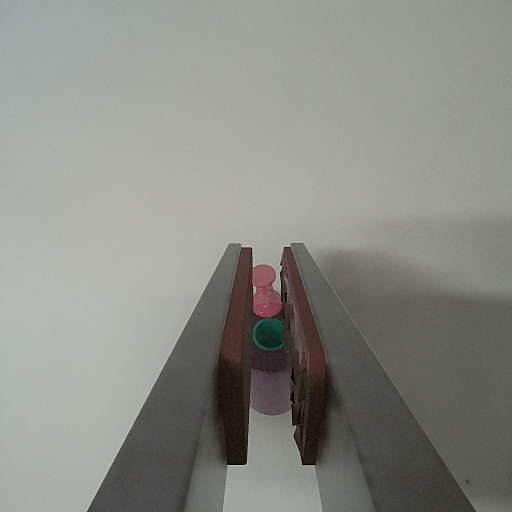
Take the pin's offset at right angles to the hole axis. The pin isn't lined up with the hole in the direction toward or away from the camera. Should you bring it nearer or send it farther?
Nearer

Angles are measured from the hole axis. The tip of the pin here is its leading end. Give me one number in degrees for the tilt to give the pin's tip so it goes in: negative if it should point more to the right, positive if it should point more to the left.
+5°

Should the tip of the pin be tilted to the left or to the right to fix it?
The tip should be tilted to the left.
